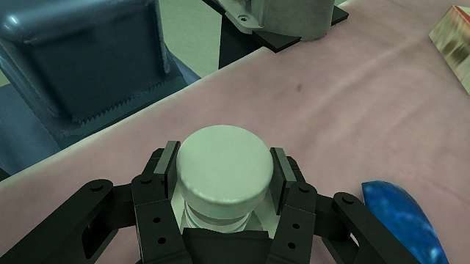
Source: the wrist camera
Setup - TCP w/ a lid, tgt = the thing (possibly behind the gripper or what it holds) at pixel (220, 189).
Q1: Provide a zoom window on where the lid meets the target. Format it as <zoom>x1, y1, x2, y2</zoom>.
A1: <zoom>170, 110, 310, 250</zoom>
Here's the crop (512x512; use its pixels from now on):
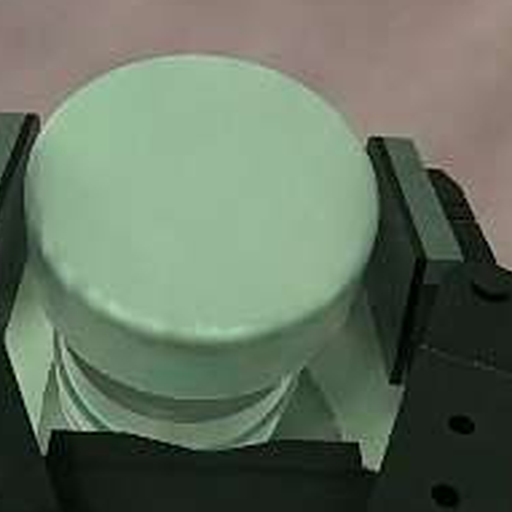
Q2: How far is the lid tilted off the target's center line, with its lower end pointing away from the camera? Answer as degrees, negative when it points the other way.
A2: -8
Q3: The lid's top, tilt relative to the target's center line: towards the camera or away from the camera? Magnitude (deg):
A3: 8 deg away
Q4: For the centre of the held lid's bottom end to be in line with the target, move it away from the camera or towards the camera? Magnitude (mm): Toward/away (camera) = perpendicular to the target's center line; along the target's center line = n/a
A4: 4.3 mm towards
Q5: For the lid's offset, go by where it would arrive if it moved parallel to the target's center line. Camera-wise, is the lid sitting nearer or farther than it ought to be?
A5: farther
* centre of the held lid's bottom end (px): [196, 244]
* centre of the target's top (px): [187, 290]
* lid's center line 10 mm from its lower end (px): [201, 209]
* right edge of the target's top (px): [315, 310]
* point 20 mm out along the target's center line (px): [195, 239]
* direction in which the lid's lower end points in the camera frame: [-0.11, 0.69, 0.71]
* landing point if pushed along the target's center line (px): [192, 268]
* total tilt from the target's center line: 8 deg
